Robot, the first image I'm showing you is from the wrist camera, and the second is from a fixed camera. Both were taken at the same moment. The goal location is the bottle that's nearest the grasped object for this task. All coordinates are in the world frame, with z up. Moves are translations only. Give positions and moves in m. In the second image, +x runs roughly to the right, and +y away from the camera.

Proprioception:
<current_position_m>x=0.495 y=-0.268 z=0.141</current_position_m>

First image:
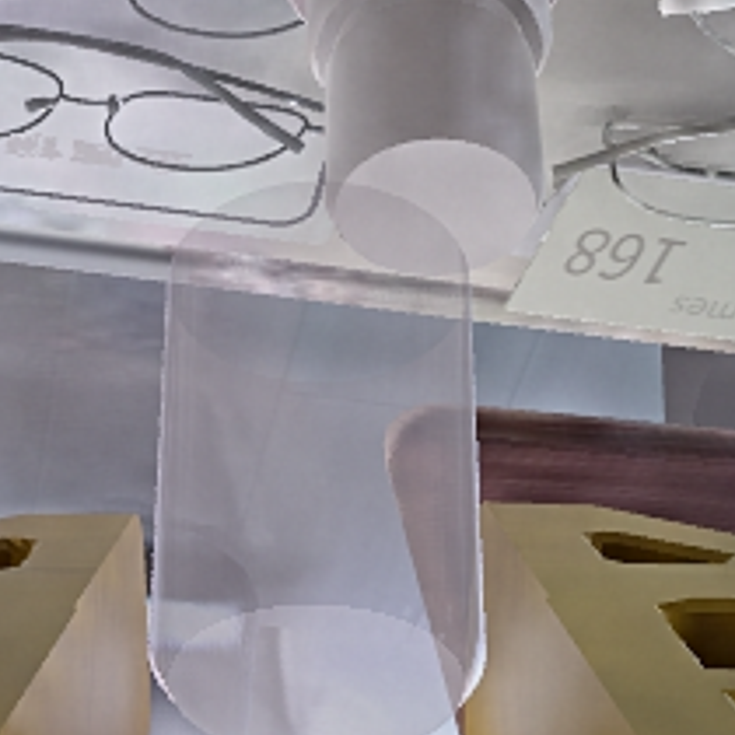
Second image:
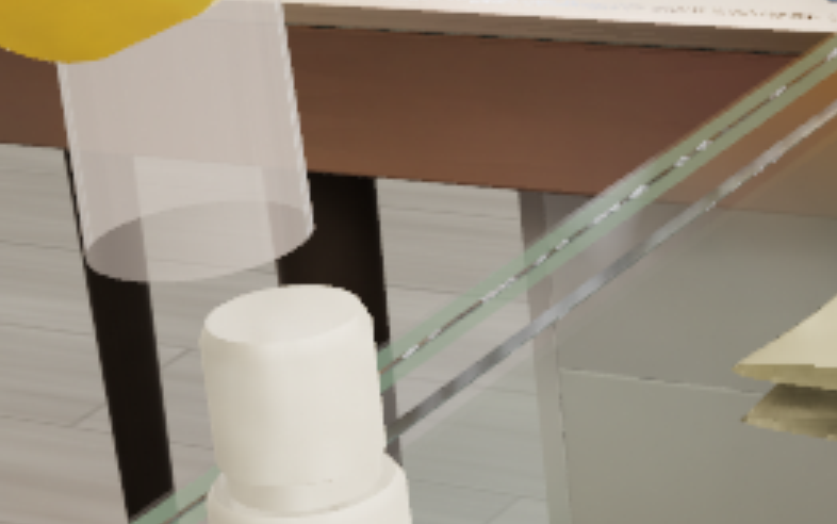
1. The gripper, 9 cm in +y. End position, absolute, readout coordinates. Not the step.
x=0.495 y=-0.178 z=0.141
